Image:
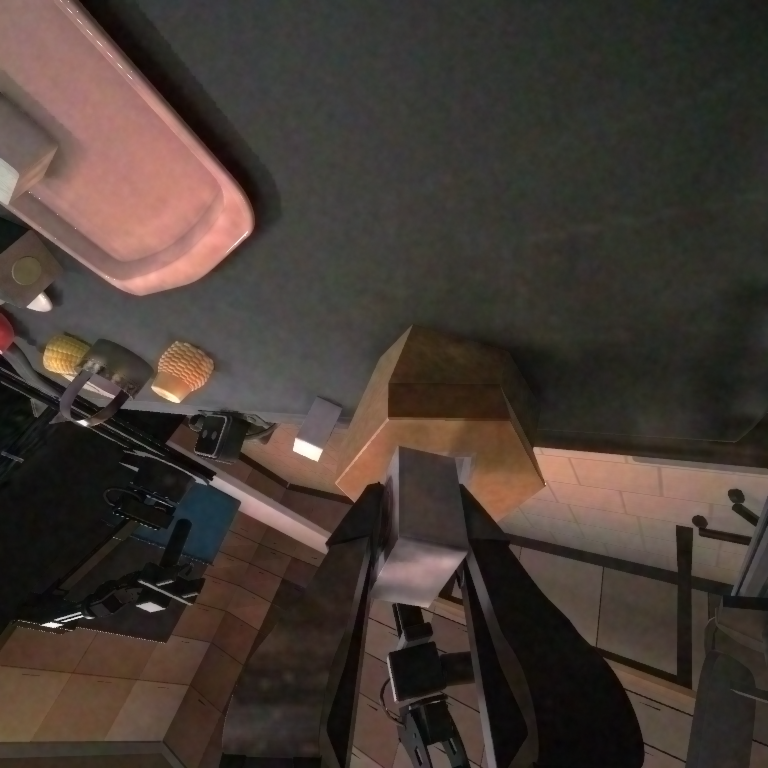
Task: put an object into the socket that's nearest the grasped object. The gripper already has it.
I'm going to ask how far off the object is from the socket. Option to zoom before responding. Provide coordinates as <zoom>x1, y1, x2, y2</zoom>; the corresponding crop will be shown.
<zoom>220, 330, 560, 670</zoom>
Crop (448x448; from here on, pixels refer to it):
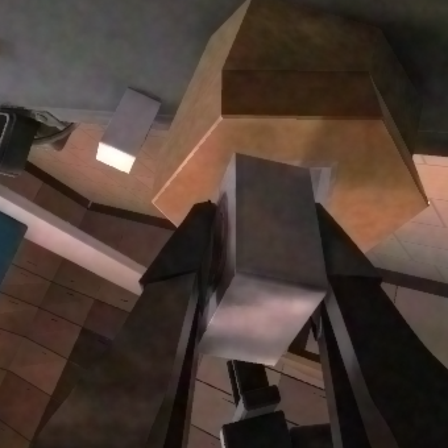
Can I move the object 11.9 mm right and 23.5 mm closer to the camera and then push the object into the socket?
No. That move goes the wrong way. Tilt the object's back end 3° farther from the camera, pivoting on its leading end. Roll it 15° counterclockwise, as seen from its back end. Move the object 11.9 mm right and 23.5 mm farther from the camera. Then push it straight in.
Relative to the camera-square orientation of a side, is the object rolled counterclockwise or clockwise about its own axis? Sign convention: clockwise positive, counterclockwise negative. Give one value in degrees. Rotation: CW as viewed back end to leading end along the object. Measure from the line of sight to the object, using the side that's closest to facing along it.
19
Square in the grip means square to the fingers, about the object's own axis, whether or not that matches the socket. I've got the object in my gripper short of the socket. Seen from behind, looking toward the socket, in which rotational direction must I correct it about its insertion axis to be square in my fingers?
Counter-clockwise
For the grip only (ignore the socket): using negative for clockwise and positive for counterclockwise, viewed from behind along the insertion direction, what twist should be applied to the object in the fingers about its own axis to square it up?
17°
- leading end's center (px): [251, 201]
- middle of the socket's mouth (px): [290, 205]
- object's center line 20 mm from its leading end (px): [253, 262]
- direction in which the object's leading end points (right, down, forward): [0.03, -0.58, 0.81]
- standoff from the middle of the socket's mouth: 15.4 mm
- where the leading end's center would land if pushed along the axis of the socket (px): [249, 160]
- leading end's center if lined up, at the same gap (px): [294, 245]
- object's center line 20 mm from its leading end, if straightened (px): [254, 264]
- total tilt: 3°
